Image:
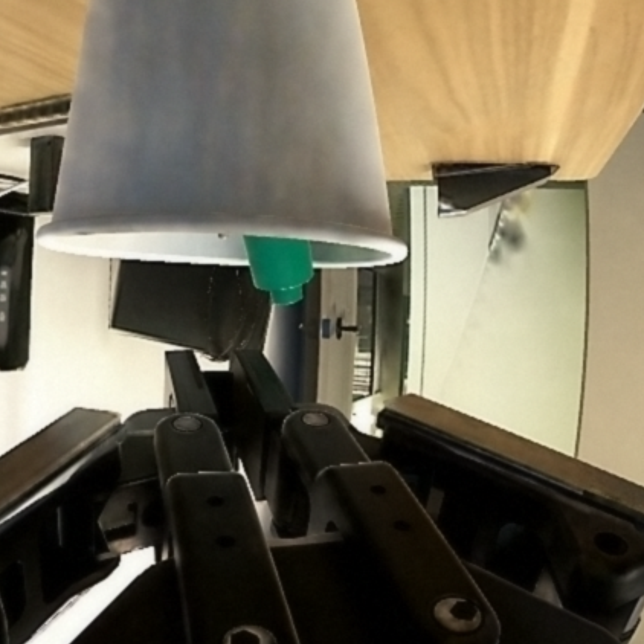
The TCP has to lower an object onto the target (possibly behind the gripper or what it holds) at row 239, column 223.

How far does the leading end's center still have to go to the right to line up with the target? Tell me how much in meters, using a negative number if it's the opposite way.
0.0021
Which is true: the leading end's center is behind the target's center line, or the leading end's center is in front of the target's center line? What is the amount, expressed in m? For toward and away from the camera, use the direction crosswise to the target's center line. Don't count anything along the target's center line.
Unclear from this view: somewhere between 0.0140 m in front and 0.0030 m behind. A closer look or another angle would help.
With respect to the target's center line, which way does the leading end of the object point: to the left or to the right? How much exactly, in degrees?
3 deg left
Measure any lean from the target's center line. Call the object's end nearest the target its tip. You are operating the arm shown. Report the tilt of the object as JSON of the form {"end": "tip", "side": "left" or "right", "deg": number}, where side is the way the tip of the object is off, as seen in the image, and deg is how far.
{"end": "tip", "side": "left", "deg": 3}
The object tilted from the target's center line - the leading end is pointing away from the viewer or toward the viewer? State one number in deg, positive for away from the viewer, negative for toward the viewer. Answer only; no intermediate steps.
4
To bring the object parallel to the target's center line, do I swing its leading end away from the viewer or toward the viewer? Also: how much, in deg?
4 deg toward
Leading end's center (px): (211, 371)
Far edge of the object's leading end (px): (211, 370)
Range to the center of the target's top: 16.9 cm
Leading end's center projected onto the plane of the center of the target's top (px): (214, 238)
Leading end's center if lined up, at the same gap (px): (219, 371)
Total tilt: 5 deg
